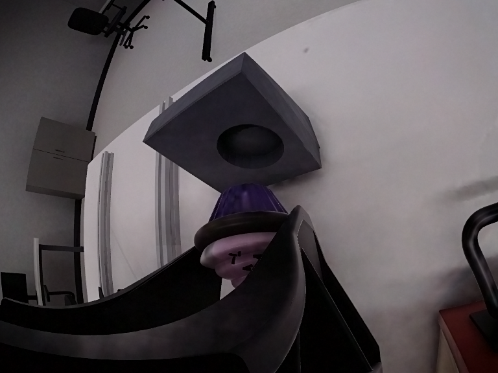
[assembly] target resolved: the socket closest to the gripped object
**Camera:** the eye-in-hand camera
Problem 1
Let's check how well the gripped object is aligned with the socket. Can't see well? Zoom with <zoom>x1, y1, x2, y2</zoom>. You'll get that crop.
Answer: <zoom>130, 110, 350, 330</zoom>
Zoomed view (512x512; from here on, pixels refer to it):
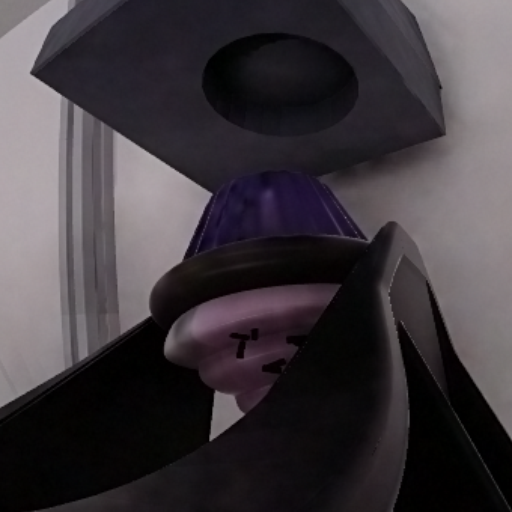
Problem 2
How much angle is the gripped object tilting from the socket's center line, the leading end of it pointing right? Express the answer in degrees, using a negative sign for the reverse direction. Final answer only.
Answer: -10
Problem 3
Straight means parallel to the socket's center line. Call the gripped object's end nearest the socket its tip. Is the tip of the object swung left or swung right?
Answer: It's swung left.
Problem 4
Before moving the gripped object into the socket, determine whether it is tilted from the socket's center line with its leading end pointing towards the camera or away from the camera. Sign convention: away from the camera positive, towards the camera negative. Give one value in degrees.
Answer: +1
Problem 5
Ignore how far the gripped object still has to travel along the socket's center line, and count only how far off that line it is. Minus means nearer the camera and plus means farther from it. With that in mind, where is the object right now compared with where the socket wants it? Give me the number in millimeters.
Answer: +4 mm
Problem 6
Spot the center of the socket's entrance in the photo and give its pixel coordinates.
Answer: [279, 90]
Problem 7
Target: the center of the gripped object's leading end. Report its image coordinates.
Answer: [269, 201]
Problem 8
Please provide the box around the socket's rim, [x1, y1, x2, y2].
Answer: [201, 32, 358, 136]
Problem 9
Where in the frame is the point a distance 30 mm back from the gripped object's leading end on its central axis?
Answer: [283, 323]
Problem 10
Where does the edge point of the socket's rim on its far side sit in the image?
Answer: [275, 136]
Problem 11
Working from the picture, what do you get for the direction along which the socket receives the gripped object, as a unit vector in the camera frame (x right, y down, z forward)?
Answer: [0.07, -0.85, 0.52]
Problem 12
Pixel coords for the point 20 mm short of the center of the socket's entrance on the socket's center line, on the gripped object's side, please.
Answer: [274, 153]
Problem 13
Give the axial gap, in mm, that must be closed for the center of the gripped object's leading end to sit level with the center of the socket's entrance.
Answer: 31 mm
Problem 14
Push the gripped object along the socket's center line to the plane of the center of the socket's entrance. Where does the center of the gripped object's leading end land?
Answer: [278, 99]
